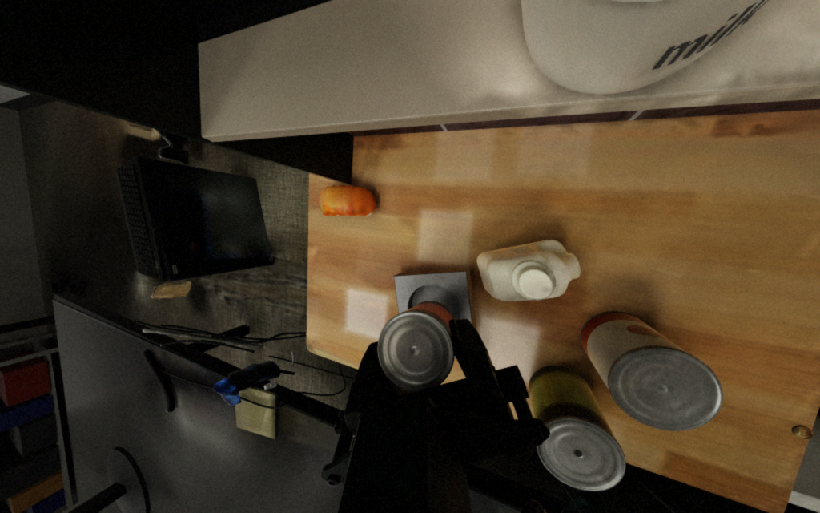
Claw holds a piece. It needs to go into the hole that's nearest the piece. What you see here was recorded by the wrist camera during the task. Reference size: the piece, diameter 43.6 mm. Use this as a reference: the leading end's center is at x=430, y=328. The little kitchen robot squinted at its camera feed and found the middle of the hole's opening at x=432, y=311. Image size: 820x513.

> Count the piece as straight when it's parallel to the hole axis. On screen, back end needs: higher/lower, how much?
Lower, 11°

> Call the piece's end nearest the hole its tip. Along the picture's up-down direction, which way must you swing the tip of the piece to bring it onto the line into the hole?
Upward

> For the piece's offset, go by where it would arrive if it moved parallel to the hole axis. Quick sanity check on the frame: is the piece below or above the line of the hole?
Below

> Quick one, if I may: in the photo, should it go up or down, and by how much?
Up, 7.6 mm

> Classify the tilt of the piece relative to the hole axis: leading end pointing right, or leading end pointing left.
left

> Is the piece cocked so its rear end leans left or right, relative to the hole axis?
right

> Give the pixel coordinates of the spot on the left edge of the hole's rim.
x=407, y=307

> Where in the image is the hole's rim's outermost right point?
x=460, y=314

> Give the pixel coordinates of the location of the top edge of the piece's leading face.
x=431, y=300

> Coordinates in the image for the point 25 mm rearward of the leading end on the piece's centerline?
x=425, y=335

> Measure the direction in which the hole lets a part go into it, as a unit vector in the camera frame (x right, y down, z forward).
[0.38, -0.10, 0.92]

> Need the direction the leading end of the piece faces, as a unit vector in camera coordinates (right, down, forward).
[0.23, 0.09, 0.97]

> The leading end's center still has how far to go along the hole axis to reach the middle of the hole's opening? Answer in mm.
19.9 mm

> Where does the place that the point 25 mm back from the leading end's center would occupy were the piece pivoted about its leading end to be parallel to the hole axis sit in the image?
x=419, y=342
